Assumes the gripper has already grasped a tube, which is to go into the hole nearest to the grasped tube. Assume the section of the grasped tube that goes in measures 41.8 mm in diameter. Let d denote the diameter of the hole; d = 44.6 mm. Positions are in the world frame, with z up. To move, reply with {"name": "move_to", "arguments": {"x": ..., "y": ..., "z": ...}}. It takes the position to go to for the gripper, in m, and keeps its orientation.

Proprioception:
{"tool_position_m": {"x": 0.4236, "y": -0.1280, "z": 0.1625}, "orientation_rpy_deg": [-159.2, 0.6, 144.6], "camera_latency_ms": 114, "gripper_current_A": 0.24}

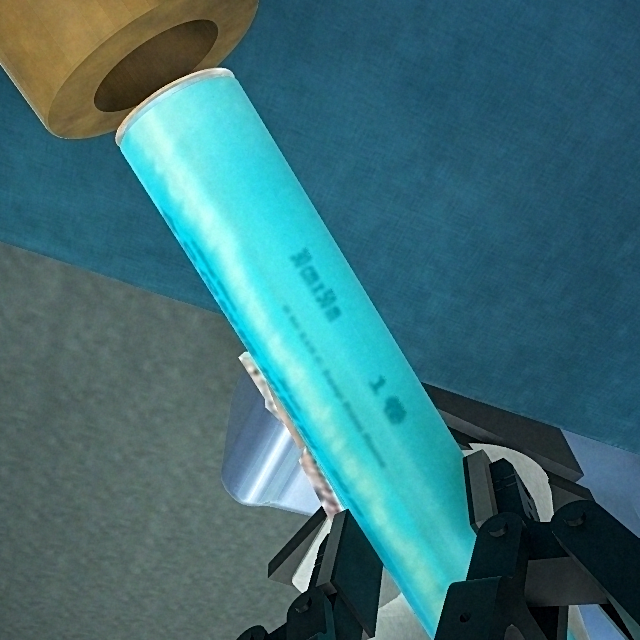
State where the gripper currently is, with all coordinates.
{"x": 0.4236, "y": -0.1280, "z": 0.1625}

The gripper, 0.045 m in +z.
{"name": "move_to", "arguments": {"x": 0.4236, "y": -0.1280, "z": 0.2075}}

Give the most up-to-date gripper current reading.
0.24 A
